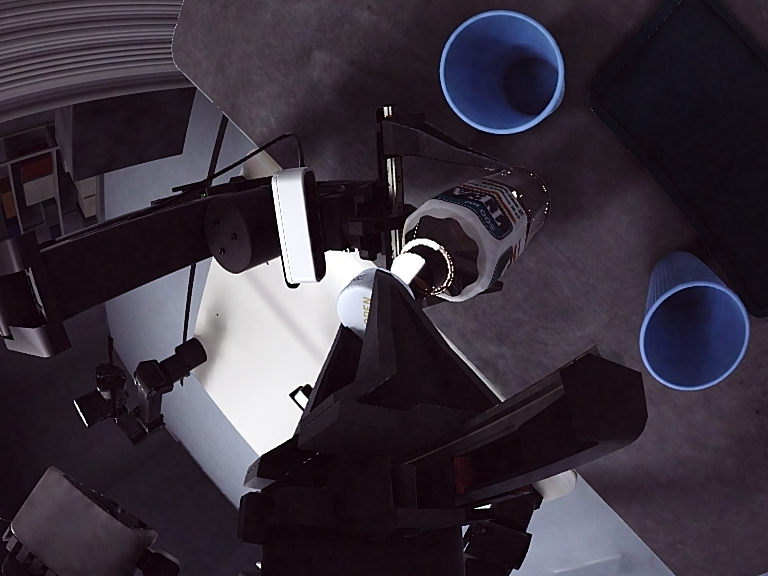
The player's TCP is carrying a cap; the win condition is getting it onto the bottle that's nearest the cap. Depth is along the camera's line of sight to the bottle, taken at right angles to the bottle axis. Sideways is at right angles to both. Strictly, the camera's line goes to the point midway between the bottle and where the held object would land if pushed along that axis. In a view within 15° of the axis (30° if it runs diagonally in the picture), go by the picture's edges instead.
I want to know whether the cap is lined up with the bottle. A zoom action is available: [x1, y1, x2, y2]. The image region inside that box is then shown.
[320, 220, 460, 360]
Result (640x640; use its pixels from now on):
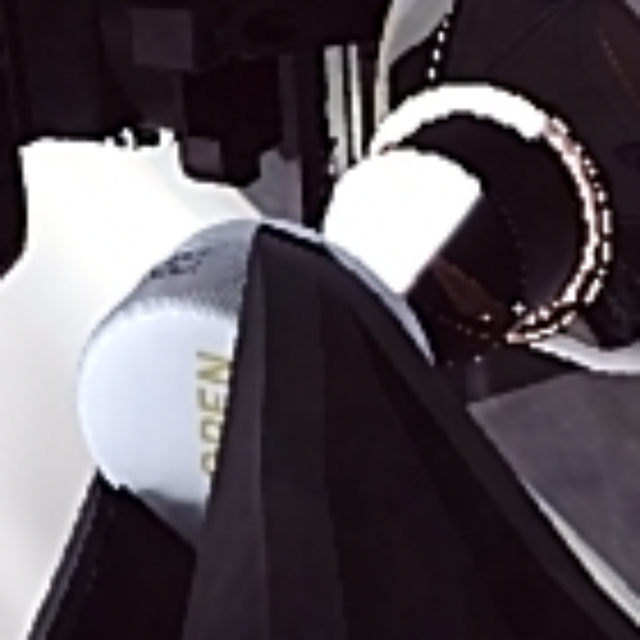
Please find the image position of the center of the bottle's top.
(419, 259)
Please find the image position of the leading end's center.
(289, 358)
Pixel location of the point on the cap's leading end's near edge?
(392, 283)
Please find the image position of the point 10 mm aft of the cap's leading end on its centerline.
(242, 415)
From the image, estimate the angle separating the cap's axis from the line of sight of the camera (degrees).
42
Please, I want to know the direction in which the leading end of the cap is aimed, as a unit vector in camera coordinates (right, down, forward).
[0.42, -0.50, 0.76]
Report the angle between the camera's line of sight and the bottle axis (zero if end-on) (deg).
37
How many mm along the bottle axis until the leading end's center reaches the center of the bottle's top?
25 mm
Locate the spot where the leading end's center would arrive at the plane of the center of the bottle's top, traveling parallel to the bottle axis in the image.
(422, 263)
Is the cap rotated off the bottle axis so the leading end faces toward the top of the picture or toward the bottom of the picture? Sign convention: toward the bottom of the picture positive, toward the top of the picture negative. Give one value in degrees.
-10
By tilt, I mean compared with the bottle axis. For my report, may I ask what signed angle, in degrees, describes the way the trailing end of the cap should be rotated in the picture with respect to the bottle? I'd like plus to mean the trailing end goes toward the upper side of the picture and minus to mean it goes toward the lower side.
+10°
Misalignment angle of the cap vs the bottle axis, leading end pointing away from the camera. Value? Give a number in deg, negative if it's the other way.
2
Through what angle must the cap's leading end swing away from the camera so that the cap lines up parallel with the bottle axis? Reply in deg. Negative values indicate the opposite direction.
-2
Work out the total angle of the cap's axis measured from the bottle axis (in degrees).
10
